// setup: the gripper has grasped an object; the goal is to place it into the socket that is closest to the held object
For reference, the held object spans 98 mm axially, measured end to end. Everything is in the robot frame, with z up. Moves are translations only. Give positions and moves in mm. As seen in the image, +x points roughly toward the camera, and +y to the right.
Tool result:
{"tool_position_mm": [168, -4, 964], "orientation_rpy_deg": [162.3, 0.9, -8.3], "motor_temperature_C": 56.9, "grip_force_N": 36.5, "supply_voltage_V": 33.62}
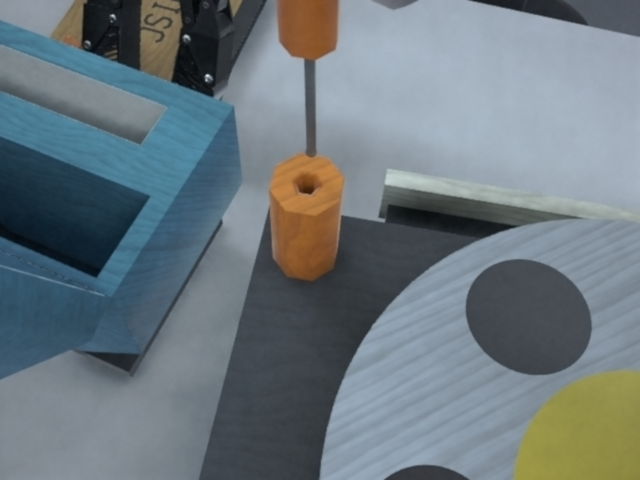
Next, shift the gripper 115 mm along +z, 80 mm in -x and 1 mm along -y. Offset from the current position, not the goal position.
[-80, -1, 115]
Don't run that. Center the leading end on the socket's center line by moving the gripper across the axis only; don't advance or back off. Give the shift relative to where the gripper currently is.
[6, -1, 0]
